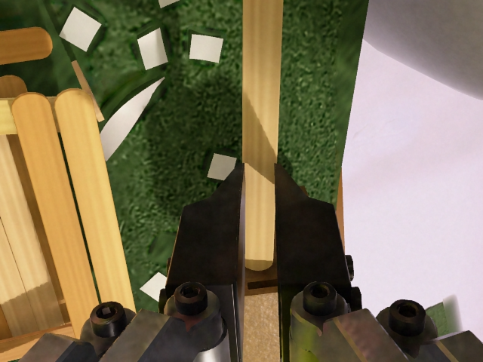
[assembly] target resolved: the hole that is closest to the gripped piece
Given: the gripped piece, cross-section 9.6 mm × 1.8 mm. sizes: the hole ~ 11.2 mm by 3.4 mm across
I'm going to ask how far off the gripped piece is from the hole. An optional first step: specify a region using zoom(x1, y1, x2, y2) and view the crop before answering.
zoom(180, 150, 340, 310)
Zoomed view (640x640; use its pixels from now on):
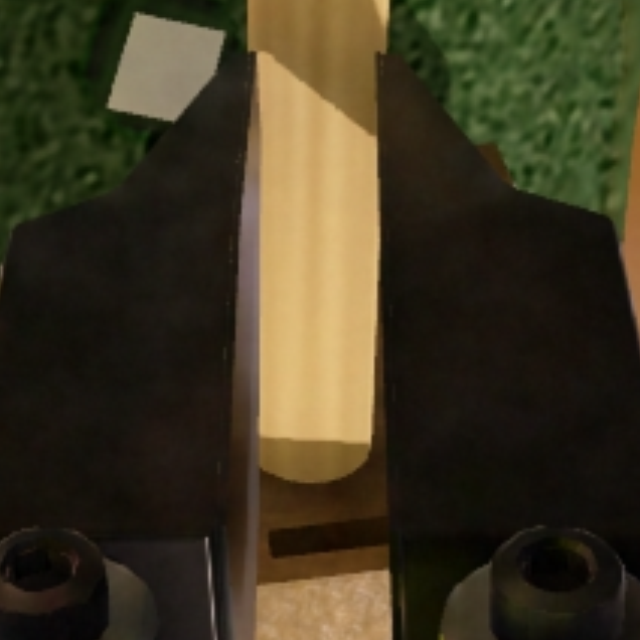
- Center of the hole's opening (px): (341, 535)
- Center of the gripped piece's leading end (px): (308, 477)
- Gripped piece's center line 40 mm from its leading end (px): (317, 19)
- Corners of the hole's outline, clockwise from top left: (266, 530), (410, 513), (417, 541), (271, 559)
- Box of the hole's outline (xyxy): [266, 513, 417, 559]
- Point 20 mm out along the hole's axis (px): (326, 316)
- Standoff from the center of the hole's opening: 1.9 mm
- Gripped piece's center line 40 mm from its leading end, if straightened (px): (273, 13)
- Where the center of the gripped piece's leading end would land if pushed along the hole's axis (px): (309, 497)
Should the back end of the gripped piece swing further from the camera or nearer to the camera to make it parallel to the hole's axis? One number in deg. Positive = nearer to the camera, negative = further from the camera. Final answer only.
-2
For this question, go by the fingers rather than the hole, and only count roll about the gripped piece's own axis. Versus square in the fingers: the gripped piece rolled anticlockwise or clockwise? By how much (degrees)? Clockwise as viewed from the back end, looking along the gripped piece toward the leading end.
Clockwise, 1°
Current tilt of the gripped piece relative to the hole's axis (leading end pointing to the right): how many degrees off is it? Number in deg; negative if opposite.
-4
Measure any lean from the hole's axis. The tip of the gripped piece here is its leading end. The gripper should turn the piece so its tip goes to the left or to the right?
So the tip goes to the right.
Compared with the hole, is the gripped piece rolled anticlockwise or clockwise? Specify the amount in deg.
Clockwise, 9°
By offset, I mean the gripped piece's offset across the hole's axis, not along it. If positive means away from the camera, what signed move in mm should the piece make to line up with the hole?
-5.0 mm
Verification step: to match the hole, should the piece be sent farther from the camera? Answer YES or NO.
NO
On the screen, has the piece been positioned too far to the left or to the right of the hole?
It has been positioned too far to the left.
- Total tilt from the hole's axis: 5°
